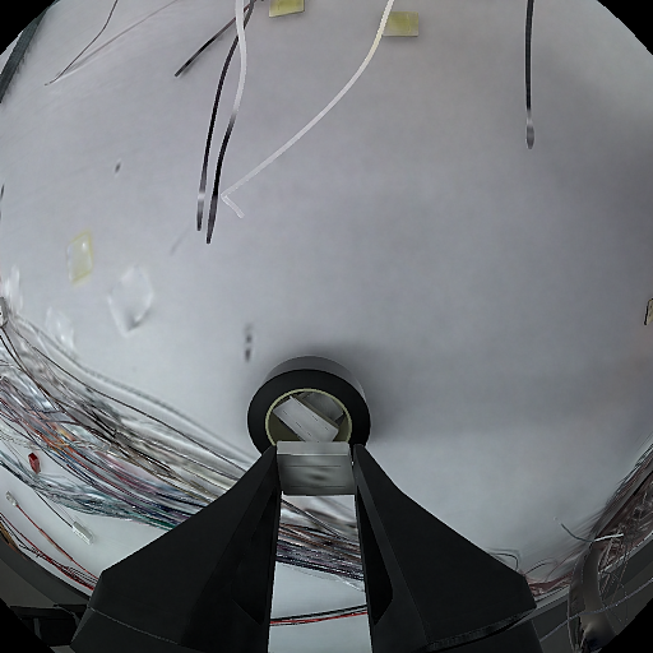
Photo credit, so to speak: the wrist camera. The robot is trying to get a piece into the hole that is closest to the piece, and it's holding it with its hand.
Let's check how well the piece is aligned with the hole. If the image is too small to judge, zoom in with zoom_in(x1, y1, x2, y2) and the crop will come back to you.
zoom_in(200, 290, 400, 490)
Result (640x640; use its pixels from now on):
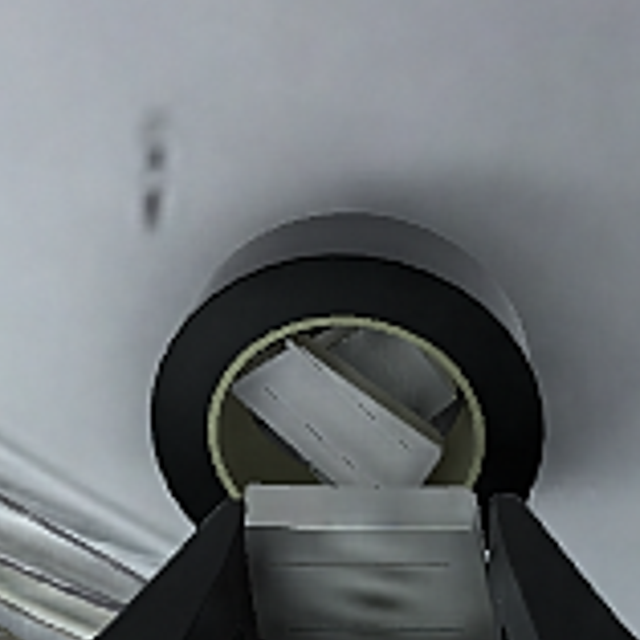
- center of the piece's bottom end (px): [374, 551]
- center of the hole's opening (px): [345, 443]
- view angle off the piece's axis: 38.7 degrees
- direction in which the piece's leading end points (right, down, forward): [-0.01, -0.21, 0.98]
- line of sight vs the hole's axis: 30.1 degrees
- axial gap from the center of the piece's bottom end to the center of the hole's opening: 26.4 mm
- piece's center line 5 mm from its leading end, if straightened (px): [373, 577]
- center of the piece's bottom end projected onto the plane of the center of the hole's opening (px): [380, 443]
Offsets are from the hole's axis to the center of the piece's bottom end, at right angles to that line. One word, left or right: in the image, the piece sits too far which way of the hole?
right
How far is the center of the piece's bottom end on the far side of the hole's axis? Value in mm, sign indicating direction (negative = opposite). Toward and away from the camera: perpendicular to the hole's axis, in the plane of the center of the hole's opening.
-0.6
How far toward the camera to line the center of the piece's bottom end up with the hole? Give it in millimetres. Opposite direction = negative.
-0.6
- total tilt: 2.2 degrees
